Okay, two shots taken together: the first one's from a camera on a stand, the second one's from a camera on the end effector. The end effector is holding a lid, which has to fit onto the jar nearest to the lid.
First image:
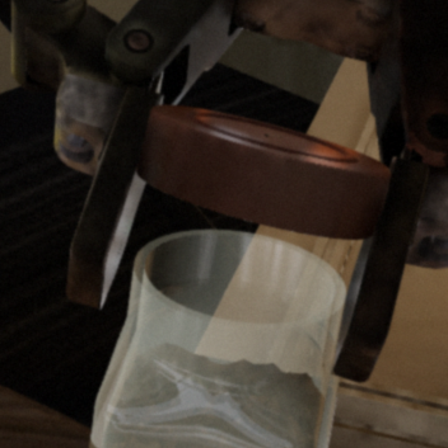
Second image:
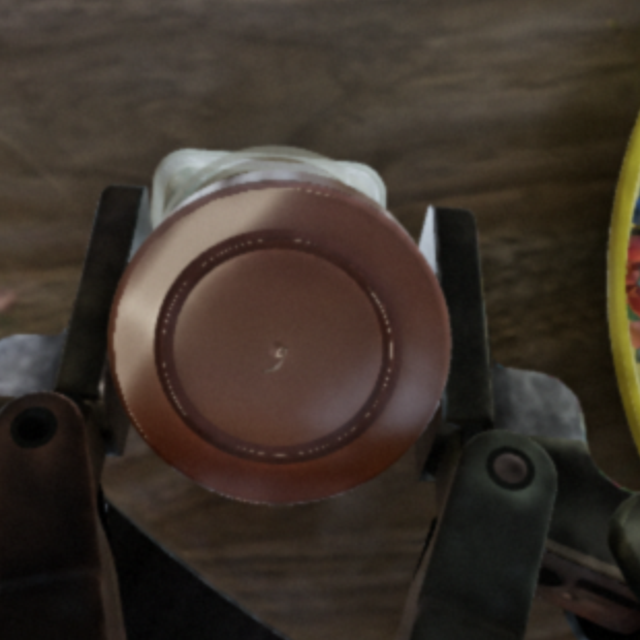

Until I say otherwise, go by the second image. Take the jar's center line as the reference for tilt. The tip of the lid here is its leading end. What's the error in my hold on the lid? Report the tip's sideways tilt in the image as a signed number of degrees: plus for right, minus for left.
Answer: 6°
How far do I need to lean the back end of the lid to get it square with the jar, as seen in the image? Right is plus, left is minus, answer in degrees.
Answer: 6°
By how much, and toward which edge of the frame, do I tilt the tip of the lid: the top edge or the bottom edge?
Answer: 15° toward the bottom edge
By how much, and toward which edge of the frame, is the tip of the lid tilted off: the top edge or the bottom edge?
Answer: 15° toward the top edge
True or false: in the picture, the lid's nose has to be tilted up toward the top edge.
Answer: False
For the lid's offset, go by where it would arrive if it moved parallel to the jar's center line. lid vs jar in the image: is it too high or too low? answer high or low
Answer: low
